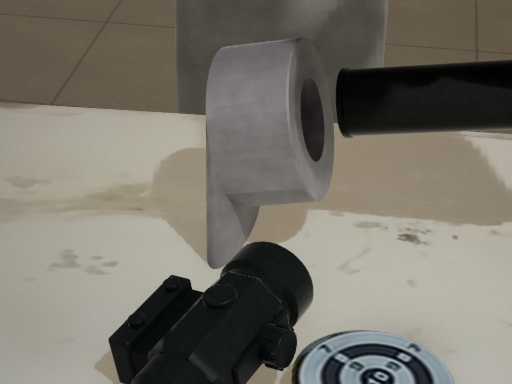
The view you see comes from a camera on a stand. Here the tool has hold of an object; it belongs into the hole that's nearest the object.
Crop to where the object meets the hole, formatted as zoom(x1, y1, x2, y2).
zoom(232, 0, 512, 280)
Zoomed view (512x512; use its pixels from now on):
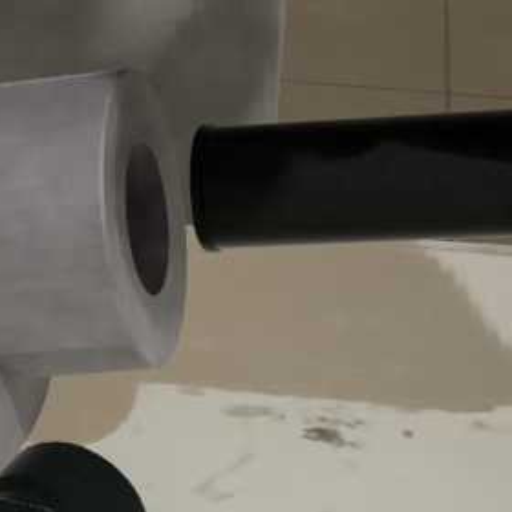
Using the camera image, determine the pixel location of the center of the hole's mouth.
(147, 218)
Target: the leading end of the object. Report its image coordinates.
(204, 188)
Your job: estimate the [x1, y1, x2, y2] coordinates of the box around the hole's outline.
[125, 140, 168, 295]
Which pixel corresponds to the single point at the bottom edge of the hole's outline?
(155, 295)
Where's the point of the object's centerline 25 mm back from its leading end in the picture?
(341, 181)
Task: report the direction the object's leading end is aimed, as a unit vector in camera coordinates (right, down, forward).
[-0.95, 0.03, 0.32]
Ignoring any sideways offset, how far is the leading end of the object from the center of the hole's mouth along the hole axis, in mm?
10.2 mm
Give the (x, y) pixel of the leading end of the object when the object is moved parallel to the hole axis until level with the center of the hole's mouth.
(149, 194)
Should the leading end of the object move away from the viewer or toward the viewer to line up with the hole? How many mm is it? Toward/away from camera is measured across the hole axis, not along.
2.7 mm toward
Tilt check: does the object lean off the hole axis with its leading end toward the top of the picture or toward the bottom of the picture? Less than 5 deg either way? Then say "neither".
neither
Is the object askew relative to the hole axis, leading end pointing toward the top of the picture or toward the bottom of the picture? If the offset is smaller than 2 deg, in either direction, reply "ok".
up
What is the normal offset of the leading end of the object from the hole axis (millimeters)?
5.1
